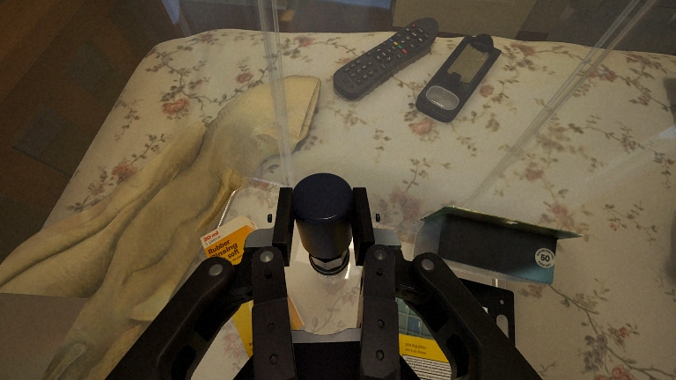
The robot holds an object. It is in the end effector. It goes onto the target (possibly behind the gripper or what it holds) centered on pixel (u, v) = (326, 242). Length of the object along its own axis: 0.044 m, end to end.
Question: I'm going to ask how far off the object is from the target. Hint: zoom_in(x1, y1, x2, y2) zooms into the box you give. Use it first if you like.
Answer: zoom_in(280, 180, 380, 280)
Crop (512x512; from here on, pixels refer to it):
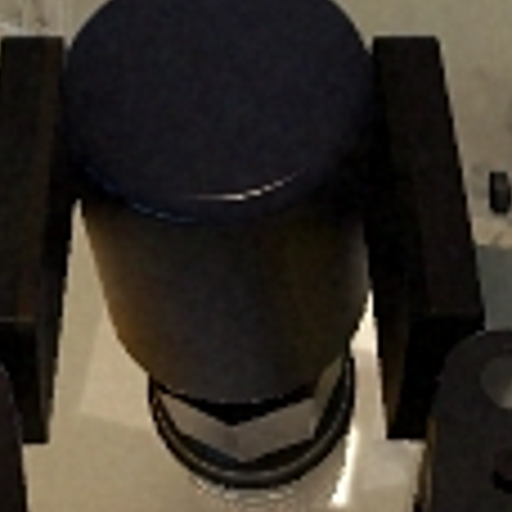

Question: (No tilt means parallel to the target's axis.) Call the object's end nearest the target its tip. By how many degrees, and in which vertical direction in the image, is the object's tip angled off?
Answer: 13° down

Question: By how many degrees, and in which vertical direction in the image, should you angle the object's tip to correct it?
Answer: 13° up

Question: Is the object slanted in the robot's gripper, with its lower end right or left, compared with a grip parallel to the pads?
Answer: Right

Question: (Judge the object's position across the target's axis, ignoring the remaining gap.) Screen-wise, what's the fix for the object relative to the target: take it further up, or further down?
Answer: Take it further down on the screen.

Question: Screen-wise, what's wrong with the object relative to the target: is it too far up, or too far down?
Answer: It's too far up on the screen.
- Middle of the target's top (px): (239, 317)
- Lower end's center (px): (238, 277)
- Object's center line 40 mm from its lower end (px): (216, 96)
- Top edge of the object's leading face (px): (242, 164)
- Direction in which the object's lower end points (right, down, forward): [0.03, 0.61, 0.79]

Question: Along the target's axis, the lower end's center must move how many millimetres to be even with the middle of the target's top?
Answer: Unclear from nearly end-on: about 0 to 15 mm. A look from the side would help.
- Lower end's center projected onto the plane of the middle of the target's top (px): (241, 296)
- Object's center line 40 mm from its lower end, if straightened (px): (218, 174)
